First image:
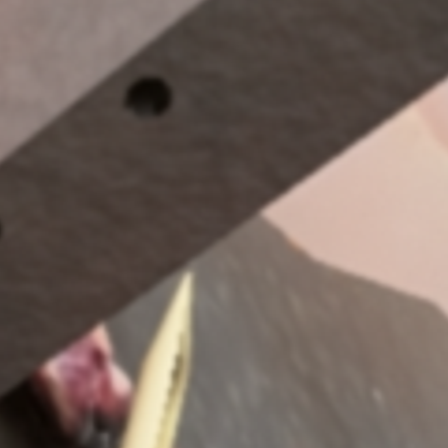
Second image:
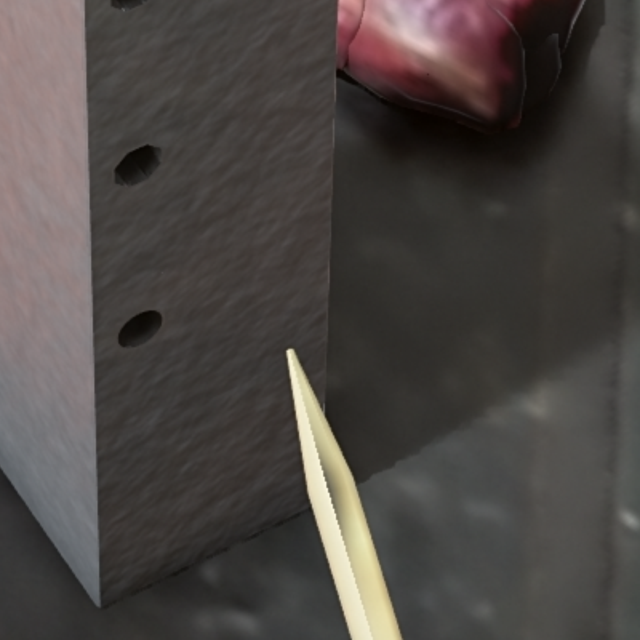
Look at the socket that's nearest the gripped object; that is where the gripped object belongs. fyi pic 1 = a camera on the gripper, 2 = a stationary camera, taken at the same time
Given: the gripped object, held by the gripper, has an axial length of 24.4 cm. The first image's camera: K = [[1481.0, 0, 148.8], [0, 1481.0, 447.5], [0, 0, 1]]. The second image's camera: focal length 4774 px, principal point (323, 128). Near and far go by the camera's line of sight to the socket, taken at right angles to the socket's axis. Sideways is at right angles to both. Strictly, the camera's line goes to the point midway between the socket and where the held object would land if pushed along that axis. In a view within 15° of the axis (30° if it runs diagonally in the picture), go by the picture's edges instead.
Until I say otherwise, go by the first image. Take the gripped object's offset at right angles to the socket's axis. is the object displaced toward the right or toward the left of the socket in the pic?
toward the left

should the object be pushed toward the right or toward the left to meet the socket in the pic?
toward the right

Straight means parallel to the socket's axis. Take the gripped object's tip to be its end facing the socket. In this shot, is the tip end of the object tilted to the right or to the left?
It's tilted to the right.

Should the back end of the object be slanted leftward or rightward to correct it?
It should be slanted rightward.

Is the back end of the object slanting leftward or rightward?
It slants leftward.

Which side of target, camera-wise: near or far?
Far.

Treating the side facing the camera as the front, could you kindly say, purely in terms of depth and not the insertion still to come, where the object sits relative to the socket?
Behind it

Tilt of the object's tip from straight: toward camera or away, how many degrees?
Away, 8°
